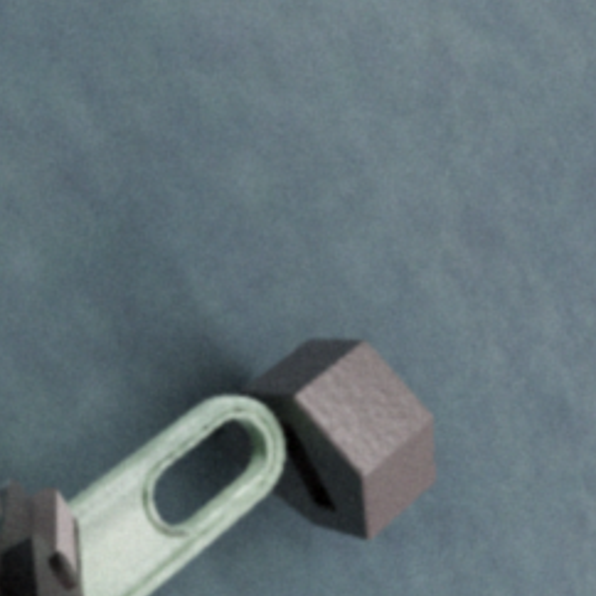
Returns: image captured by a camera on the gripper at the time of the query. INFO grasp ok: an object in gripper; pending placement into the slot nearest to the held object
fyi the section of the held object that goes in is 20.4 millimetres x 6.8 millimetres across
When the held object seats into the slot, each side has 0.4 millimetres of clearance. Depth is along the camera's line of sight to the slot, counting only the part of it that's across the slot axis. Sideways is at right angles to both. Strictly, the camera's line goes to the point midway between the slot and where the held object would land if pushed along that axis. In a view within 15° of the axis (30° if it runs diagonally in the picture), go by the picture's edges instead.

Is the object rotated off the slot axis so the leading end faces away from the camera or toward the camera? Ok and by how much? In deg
away, 1 degree

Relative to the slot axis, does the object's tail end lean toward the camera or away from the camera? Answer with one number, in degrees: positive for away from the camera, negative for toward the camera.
-1

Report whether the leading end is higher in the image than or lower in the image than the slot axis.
higher

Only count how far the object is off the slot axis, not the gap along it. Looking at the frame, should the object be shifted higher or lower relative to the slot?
Lower

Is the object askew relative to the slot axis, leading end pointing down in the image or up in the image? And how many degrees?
up, 1 degree

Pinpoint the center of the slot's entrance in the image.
(303,466)

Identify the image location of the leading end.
(269,419)

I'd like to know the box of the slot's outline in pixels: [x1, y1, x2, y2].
[269, 419, 338, 512]

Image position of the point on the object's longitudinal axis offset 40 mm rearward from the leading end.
(105,551)

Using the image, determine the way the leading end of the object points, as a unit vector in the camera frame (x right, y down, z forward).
[0.76, -0.54, 0.36]

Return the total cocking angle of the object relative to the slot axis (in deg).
2 degrees
